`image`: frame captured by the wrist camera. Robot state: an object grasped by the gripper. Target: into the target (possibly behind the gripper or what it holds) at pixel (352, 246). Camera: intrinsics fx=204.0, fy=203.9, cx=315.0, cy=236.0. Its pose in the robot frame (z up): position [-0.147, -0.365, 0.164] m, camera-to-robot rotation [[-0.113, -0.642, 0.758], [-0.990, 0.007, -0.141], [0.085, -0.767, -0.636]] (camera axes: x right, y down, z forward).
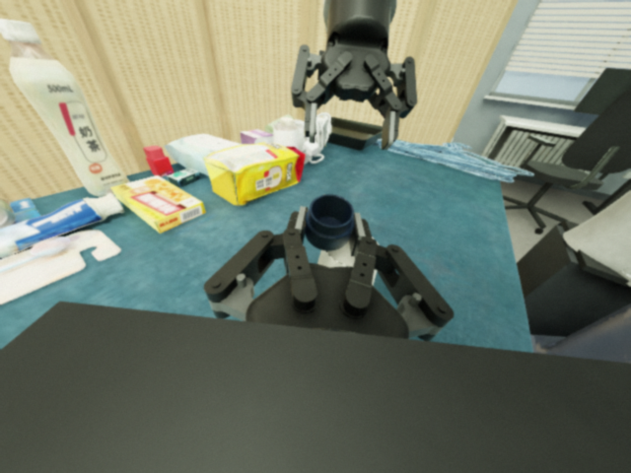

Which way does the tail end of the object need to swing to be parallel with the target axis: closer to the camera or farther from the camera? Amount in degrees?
farther, 15°
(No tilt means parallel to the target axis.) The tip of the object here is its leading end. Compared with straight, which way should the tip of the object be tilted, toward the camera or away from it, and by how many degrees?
Toward the camera, 15°
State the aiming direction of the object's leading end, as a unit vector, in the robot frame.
[0.25, -0.04, -0.97]
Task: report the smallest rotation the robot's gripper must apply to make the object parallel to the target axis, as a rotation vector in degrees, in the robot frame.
[2, 15, 0]
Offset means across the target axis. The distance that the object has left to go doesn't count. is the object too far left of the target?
yes
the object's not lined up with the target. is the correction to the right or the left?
to the right
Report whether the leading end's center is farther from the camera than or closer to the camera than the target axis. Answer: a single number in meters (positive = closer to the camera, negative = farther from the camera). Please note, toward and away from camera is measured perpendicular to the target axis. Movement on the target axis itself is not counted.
-0.0006
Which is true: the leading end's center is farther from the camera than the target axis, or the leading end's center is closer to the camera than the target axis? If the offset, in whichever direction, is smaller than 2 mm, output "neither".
neither
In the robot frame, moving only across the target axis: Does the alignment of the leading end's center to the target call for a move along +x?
no
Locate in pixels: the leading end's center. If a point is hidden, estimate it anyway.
[327, 232]
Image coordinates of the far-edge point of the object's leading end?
[331, 216]
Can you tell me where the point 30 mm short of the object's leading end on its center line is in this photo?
[331, 210]
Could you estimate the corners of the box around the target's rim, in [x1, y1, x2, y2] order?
[325, 229, 380, 266]
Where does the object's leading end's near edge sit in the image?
[322, 251]
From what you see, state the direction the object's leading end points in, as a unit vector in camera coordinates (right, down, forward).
[-0.07, 0.58, 0.81]
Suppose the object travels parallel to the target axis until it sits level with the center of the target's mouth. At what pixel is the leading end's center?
[326, 240]
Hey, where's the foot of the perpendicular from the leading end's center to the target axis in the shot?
[354, 238]
